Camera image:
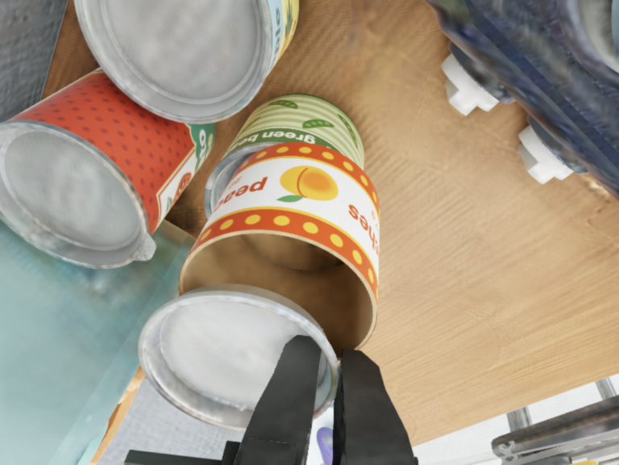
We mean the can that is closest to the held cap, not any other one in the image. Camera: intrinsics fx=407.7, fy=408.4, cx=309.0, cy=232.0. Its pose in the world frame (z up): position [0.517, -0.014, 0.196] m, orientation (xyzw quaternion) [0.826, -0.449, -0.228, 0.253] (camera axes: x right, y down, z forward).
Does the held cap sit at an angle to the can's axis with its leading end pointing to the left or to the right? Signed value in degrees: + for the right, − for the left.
-0.8
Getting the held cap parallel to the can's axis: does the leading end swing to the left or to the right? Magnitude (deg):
Right, 0.8°
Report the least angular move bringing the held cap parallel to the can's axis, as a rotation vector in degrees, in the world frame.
[1, -7, 0]
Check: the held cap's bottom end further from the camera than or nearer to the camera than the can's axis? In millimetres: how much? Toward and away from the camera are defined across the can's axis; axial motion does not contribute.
Further, 19.5 mm
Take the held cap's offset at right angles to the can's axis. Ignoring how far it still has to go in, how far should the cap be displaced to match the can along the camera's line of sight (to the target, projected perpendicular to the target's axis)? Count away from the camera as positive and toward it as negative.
-19.5 mm
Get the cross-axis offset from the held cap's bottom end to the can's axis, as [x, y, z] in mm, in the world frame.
[20.4, -0.8, 0.0]
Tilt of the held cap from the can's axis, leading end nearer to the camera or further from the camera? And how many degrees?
Further, 7.3°
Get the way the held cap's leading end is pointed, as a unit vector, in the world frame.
[-0.13, -0.02, -0.99]
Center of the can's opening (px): [276, 307]
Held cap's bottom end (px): [244, 351]
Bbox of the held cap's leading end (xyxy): [158, 283, 331, 405]
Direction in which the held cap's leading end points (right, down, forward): [0.10, -0.53, 0.84]
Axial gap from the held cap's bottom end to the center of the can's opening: 6.4 mm
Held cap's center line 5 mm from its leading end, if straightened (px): [240, 363]
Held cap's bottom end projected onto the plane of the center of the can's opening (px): [249, 336]
